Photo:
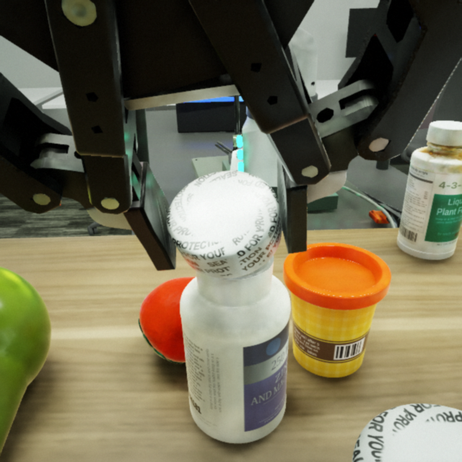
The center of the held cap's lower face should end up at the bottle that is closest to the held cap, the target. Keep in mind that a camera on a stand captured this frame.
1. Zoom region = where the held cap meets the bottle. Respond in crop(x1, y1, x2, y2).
crop(150, 130, 330, 310)
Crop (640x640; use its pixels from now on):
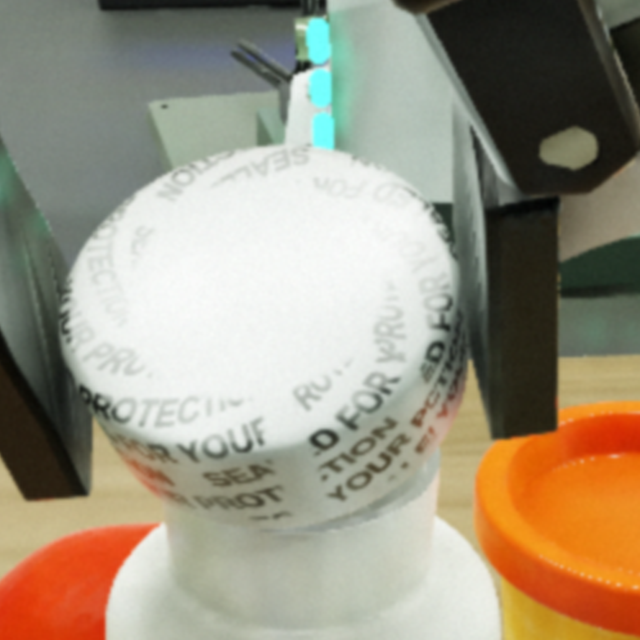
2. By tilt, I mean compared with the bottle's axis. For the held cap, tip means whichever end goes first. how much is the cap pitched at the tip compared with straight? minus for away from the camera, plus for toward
-25°
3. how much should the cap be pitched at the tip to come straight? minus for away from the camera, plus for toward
+25°
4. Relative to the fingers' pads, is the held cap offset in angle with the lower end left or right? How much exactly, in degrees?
right, 1 degree
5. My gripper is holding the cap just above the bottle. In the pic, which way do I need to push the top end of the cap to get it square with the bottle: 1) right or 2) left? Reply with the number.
1
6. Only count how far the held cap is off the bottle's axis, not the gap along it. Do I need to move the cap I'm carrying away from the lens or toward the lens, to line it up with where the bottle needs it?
I need to move it away from the lens.
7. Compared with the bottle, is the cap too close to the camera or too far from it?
Too close
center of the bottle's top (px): [297, 453]
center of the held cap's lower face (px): [288, 381]
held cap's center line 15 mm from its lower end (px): [262, 292]
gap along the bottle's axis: 10.0 mm
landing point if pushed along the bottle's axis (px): [291, 461]
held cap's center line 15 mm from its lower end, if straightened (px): [285, 252]
